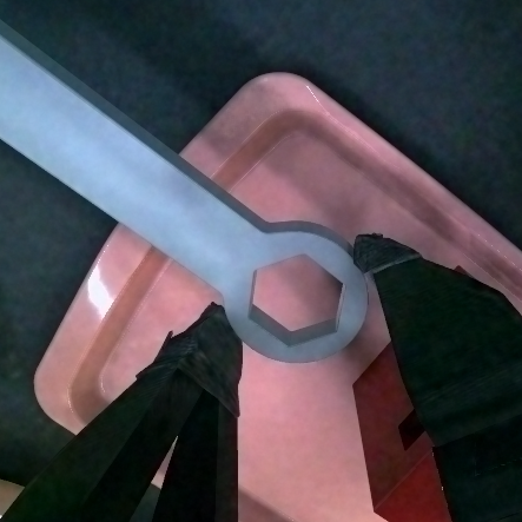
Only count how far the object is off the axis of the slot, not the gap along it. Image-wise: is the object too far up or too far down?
Too far down

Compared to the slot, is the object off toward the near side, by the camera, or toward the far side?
Toward the far side, 4 mm.

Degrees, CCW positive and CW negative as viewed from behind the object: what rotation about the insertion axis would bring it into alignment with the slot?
6°

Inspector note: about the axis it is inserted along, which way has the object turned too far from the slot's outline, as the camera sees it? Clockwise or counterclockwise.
clockwise
